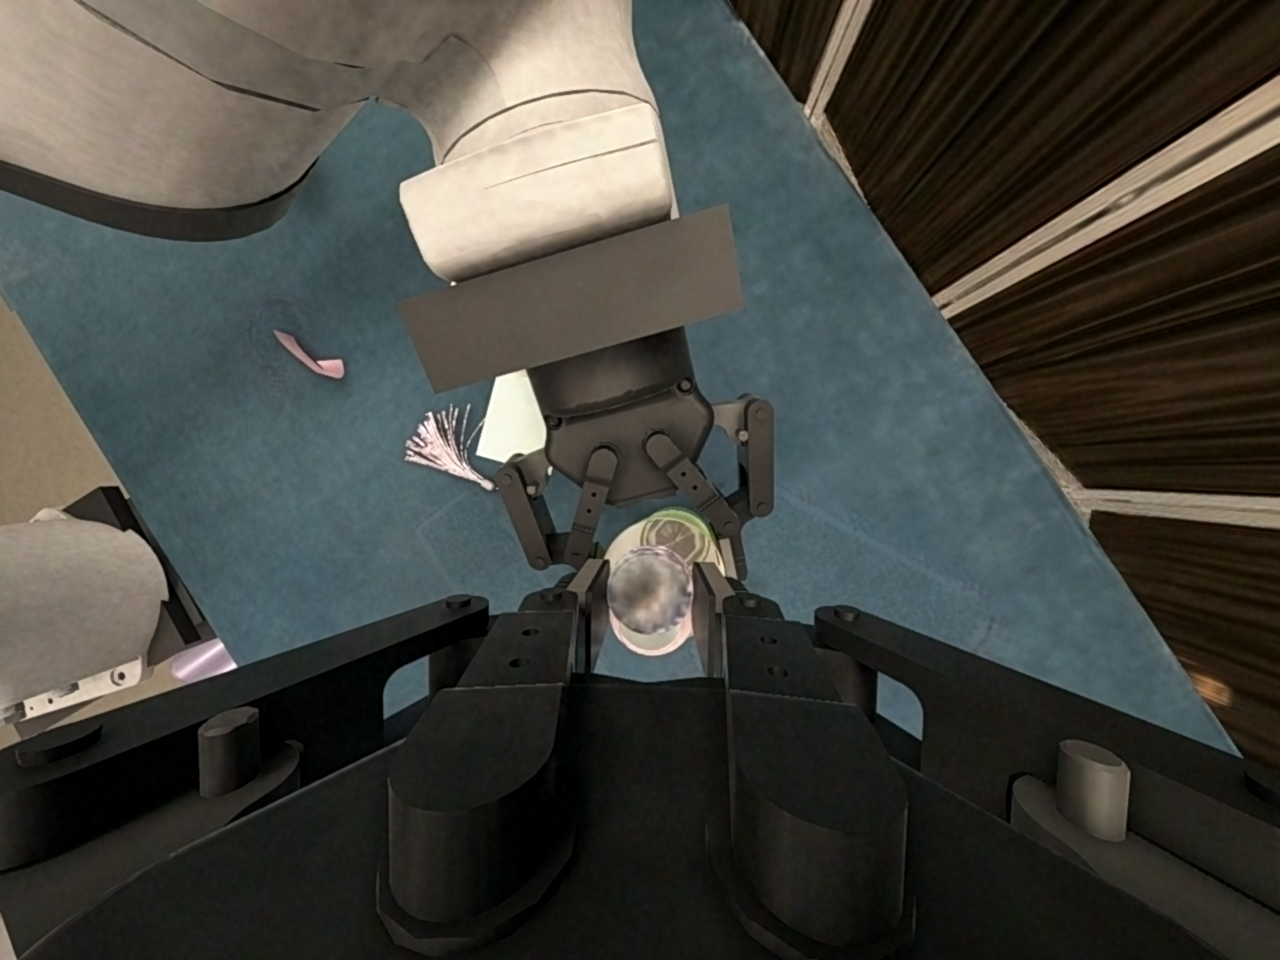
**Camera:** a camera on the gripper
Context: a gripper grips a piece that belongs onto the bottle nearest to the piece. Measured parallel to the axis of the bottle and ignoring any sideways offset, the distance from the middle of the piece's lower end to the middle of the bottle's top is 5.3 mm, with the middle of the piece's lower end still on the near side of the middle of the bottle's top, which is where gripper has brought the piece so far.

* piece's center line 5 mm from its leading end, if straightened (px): (650, 591)
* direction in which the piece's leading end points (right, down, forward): [0.03, -0.03, 1.00]
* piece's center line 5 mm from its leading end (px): (651, 591)
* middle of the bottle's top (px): (649, 619)
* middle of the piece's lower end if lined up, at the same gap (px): (648, 625)
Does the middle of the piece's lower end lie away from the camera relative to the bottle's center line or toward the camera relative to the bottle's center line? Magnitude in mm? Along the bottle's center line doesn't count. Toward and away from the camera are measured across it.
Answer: 13 mm toward
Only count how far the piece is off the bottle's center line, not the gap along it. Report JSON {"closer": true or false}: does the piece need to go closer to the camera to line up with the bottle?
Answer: {"closer": false}
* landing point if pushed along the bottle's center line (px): (651, 582)
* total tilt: 2 deg
